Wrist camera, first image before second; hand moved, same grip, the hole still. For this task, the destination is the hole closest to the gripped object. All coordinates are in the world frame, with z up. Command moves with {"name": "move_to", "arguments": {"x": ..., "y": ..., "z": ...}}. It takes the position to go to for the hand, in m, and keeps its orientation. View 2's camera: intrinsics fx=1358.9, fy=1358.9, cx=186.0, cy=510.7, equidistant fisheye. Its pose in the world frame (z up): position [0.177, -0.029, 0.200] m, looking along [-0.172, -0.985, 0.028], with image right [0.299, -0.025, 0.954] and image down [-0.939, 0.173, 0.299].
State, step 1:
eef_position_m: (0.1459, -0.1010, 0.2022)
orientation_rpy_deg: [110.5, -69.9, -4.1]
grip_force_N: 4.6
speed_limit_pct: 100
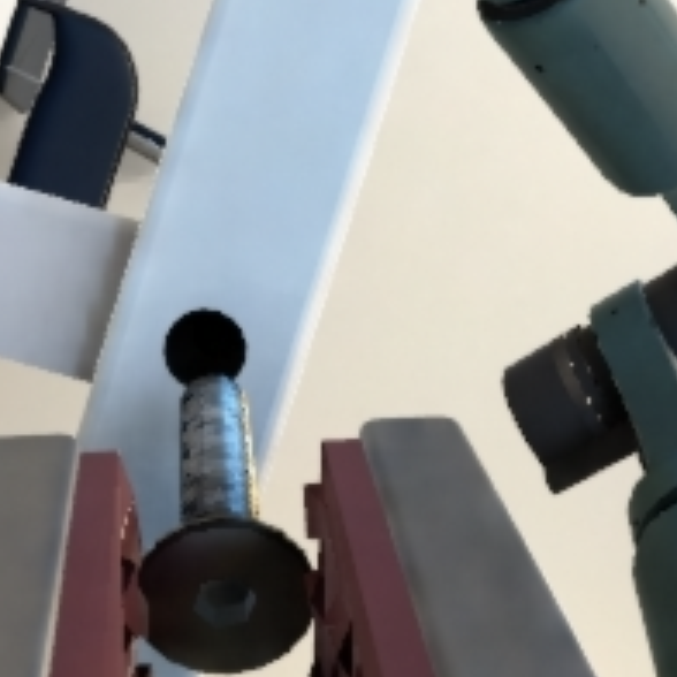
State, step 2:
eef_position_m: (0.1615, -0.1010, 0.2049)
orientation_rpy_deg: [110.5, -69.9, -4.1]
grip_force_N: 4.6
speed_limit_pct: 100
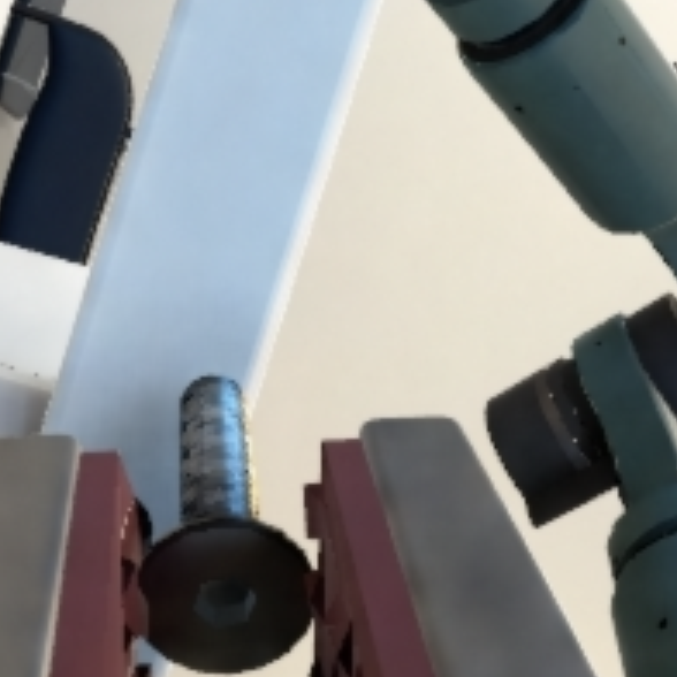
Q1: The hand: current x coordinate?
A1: 0.1615
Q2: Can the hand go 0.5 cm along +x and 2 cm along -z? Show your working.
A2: Now at (0.1615, -0.1010, 0.2049)
Move by (0.0050, 0.0000, -0.0200)
x: 0.1615 + 0.0050 = 0.1665
y: -0.1010 + 0.0000 = -0.1010
z: 0.2049 - 0.0200 = 0.1849
Answer: {"name": "move_to", "arguments": {"x": 0.1665, "y": -0.1010, "z": 0.1849}}
